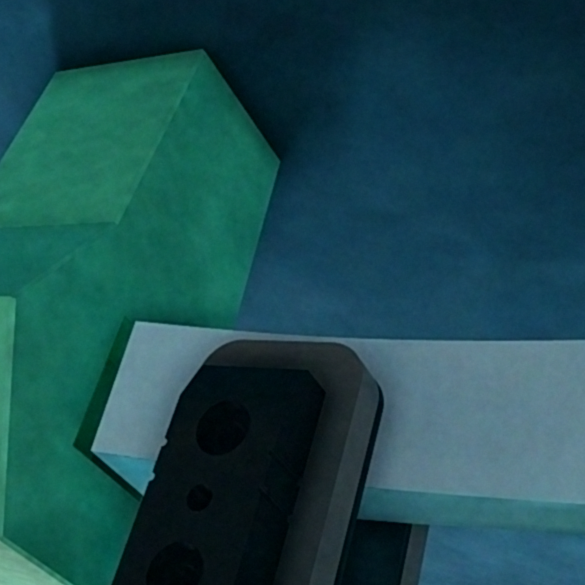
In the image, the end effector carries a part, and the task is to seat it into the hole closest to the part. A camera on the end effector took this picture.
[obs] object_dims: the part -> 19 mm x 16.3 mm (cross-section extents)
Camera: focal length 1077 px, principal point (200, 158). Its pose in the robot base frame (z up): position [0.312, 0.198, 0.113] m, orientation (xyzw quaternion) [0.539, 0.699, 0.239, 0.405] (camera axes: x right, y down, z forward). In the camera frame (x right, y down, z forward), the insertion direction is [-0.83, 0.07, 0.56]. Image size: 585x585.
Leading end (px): (144, 412)
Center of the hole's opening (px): (132, 408)
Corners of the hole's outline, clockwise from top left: (124, 315), (183, 376), (139, 502), (72, 445)
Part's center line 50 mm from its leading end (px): (509, 424)
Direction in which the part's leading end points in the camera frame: [-0.85, 0.10, 0.52]
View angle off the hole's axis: 52°
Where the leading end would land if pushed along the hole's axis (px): (111, 410)
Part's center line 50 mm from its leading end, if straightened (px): (504, 438)
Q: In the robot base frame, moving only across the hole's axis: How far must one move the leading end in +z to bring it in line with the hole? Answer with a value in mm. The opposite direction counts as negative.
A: -2.5
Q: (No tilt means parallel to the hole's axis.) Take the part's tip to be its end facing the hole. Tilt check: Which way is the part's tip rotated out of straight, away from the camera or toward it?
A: The tip is rotated 2° toward the camera.
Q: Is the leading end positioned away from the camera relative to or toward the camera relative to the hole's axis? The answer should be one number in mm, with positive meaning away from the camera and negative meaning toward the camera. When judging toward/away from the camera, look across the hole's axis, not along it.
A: -4.8
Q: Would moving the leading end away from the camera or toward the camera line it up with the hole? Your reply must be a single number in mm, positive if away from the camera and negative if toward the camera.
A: +4.8
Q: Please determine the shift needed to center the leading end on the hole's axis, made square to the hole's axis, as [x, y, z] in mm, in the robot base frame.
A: [3.3, 2.4, -2.5]
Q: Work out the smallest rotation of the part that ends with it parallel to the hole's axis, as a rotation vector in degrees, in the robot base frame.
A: [2, 1, 1]
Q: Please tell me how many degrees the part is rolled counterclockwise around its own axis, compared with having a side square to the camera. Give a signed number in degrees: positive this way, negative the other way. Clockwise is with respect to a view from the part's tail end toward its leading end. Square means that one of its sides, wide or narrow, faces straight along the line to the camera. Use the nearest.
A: -26
